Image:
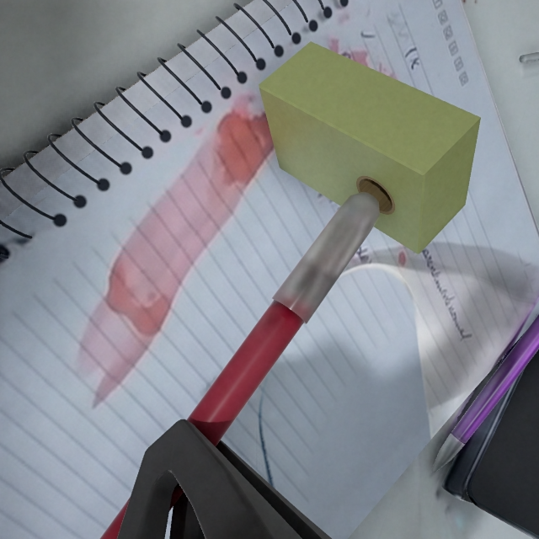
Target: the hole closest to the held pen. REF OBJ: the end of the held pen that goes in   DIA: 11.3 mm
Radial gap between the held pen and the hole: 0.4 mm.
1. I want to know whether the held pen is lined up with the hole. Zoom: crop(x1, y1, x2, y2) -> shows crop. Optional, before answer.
crop(250, 130, 420, 300)
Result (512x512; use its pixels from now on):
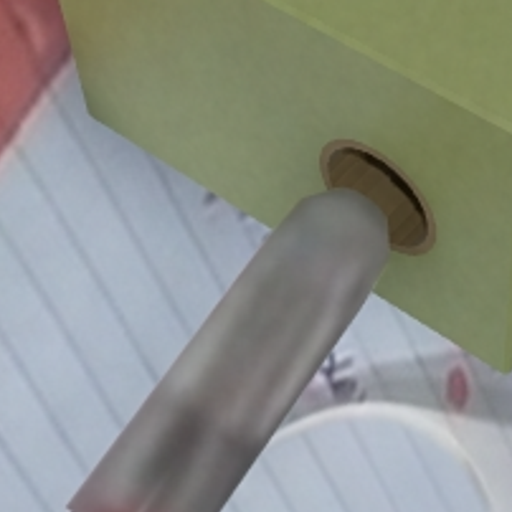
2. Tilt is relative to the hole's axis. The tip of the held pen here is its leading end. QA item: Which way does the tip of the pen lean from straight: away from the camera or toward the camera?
The tip leans 6.5° toward the camera.
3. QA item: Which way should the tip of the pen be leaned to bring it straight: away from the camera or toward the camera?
The tip should be leaned 6.5° away from the camera.
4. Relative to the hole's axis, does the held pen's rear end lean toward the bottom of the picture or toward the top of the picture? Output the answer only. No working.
Down
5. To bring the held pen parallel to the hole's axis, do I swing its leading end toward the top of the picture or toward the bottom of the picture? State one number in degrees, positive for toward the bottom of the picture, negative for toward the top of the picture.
9.2
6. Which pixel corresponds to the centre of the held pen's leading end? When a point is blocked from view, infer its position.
[364, 202]
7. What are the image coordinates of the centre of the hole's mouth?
[376, 198]
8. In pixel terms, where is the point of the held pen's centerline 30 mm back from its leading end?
[183, 453]
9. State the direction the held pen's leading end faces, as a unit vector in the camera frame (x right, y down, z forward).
[0.59, -0.80, 0.15]
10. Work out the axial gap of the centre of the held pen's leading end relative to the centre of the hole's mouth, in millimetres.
1.6 mm
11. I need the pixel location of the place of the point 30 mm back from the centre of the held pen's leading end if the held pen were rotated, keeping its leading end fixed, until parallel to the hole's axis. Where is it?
[150, 413]
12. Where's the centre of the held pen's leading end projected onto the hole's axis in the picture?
[366, 208]
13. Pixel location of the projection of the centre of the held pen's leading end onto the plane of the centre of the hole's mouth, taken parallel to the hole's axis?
[375, 191]
